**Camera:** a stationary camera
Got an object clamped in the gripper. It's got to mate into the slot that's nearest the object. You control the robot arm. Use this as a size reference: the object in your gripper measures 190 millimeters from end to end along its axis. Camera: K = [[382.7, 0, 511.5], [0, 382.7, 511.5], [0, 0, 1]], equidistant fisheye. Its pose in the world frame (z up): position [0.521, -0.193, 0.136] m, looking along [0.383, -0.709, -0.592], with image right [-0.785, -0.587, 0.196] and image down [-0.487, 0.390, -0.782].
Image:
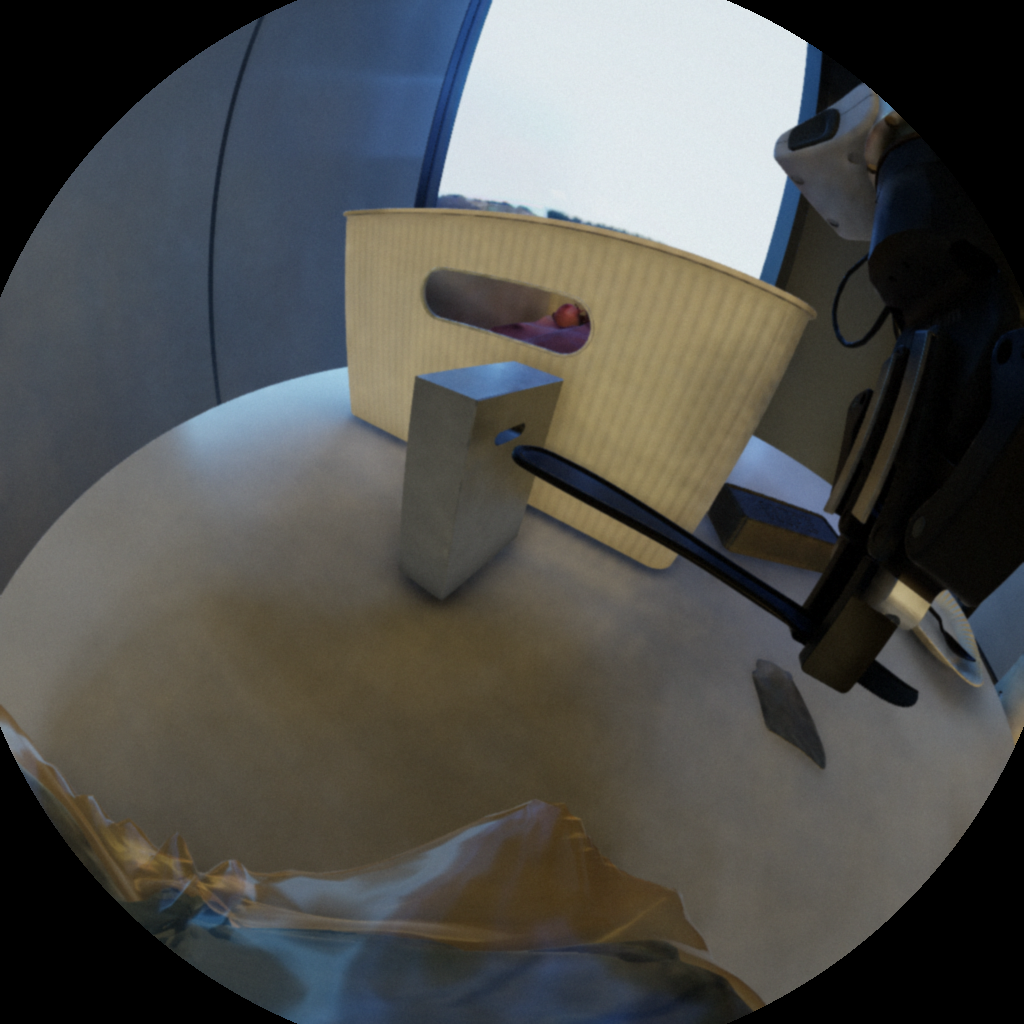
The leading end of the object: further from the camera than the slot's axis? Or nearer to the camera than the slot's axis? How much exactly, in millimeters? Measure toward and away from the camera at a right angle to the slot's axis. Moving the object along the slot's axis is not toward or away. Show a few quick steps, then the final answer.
Leading end at (516, 448), slot at (510, 434)
Gap along the axis ≈ 7.1 mm
Pushed straight in, it lands at (500, 441)
Its miss has a component of 6.5 px nearer to the camera
Scale that way ≈ 1.13 px/mm
Offset = 6.5 / 1.13 = 5.8 mm
So: nearer, 5.8 mm

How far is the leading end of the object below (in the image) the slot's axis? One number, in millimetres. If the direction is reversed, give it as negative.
+3.8

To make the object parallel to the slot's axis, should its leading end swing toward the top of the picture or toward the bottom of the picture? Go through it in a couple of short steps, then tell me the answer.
Leading end at (516, 448)
50 mm back along its center line: (639, 519)
If it were straight, that would be at (644, 512)
The difference has a component of 8.6 px toward the bottom of the picture
At about 3.08 px/mm, that's 8.6 / 3.08 = 2.8 mm
Its back end leans asin(2.8 / 50) = 3° that way, so its leading end points toward the top of the picture
So: down

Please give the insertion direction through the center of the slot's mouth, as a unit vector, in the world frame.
[1.00, 0.08, 0.00]

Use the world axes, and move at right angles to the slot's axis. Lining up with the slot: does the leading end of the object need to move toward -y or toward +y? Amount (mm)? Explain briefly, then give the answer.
Move toward the bottom of the picture ≈ -3.8 mm, along [-0.04, 0.48, -0.88]
Move further from the camera ≈ 5.7 mm, along [0.07, -0.88, -0.48]
y: -3.8 × 0.48 + 5.7 × -0.88 = -6.8 mm
So: -y, 6.8 mm

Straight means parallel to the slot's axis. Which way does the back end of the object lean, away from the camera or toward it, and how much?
Toward the camera, 2 degrees.

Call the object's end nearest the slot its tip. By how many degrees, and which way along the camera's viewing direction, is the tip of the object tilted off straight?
2° away from the camera

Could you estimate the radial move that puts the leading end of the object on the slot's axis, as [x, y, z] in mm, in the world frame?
[0.5, -6.8, 0.6]

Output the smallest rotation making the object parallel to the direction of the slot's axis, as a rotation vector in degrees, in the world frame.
[0, 2, 4]
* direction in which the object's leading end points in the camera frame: [-0.79, -0.50, 0.36]
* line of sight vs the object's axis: 65 degrees
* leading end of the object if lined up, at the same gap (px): (526, 441)
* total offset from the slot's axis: 6.9 mm
